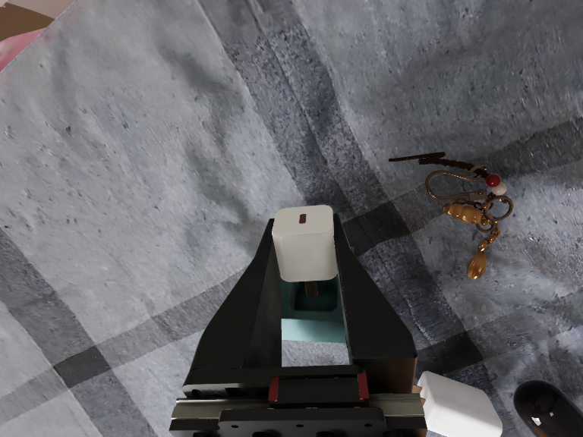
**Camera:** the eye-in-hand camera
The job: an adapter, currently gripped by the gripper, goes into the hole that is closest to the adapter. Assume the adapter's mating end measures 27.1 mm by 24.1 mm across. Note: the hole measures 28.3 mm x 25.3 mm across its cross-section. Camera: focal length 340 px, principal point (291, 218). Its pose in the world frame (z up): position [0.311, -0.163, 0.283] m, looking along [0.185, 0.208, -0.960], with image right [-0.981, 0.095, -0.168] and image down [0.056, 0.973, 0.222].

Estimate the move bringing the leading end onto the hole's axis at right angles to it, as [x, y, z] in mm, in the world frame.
[1.2, -4.4, -6.7]
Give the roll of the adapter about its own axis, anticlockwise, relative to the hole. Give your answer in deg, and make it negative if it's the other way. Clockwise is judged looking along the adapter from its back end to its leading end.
4
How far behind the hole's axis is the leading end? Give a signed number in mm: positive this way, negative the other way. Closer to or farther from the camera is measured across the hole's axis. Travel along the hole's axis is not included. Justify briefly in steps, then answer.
Leading end at (312, 287), hole at (314, 292)
Gap along the axis ≈ 17.4 mm
Pushed straight in, it lands at (315, 303)
Its miss has a component of 11.9 px toward the viewer
Scale that way ≈ 1.47 px/mm
Offset = 11.9 / 1.47 = 8.1 mm
=> -8.1
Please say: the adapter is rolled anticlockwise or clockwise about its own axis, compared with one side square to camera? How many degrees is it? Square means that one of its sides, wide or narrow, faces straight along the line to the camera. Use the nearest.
clockwise, 7°
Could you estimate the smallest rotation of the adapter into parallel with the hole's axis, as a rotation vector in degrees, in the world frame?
[-14, 0, -1]
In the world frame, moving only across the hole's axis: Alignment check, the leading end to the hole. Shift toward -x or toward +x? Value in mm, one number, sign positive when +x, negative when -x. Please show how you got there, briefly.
Move to the right ≈ 0.3 mm, along [-0.98, -0.08, -0.18]
Move away from the viewer ≈ 8.1 mm, along [0.19, -0.54, -0.82]
x: 0.3 × -0.98 + 8.1 × 0.19 = 1.2 mm
=> 1.2
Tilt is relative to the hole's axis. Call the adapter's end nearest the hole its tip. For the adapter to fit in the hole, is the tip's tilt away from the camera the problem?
No
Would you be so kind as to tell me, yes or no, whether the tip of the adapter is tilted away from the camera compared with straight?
No
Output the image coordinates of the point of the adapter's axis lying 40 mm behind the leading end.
(303, 227)
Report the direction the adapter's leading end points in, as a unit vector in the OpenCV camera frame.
[0.14, 0.85, 0.51]
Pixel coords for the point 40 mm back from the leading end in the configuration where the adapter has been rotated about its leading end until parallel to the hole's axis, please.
(304, 240)
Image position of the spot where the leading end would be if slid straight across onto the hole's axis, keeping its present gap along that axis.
(311, 275)
